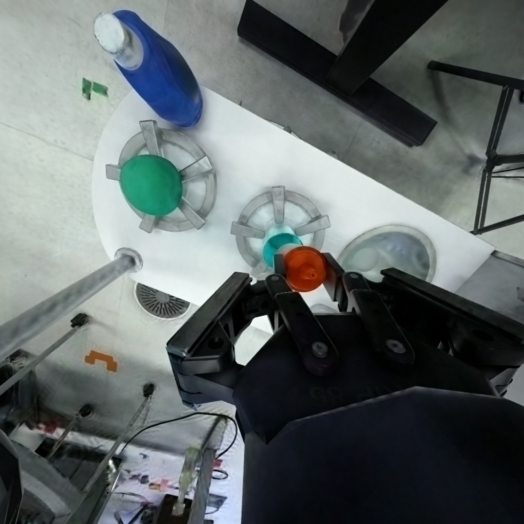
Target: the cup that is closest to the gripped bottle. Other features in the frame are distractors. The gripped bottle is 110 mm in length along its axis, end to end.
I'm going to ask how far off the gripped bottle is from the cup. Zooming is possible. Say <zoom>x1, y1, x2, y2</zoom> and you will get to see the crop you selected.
<zoom>230, 210, 380, 360</zoom>
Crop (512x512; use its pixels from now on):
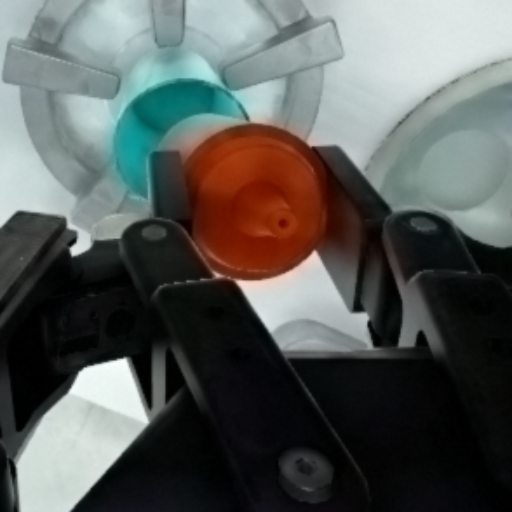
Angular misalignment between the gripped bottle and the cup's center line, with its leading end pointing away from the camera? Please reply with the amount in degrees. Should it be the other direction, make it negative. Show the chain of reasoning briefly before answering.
Leading end at [206, 165]
50 mm back along its center line: [223, 194]
If it were straight, that would be at [226, 234]
The difference has a component of 37.3 px toward the camera
At about 3.29 px/mm, that's 37.3 / 3.29 = 11.3 mm
Its back end leans asin(11.3 / 50) = 13° that way, so its leading end points away from the camera
Answer: 13
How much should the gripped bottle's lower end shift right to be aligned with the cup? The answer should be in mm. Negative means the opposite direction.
-6.2
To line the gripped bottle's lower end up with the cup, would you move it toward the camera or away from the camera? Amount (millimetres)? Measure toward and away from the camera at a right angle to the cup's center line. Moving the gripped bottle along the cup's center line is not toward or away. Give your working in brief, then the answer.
Leading end at [206, 165], cup at [183, 147]
Gap along the axis ≈ 4.7 mm
Pushed straight in, it lands at [205, 159]
Its miss has a component of 17.2 px away from the camera
Scale that way ≈ 2.7 px/mm
Offset = 17.2 / 2.7 = 6.4 mm
Answer: Toward, 6.4 mm
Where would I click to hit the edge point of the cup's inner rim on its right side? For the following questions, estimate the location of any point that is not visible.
[249, 130]
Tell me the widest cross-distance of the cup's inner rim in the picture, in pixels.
135 px
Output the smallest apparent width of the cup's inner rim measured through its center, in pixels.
124 px
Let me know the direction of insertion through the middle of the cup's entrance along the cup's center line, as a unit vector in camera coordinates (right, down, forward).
[0.02, -0.40, 0.92]
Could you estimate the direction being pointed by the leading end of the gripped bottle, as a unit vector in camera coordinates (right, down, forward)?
[0.04, -0.17, 0.98]
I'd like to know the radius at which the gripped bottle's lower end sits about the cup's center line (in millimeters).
8.9 mm
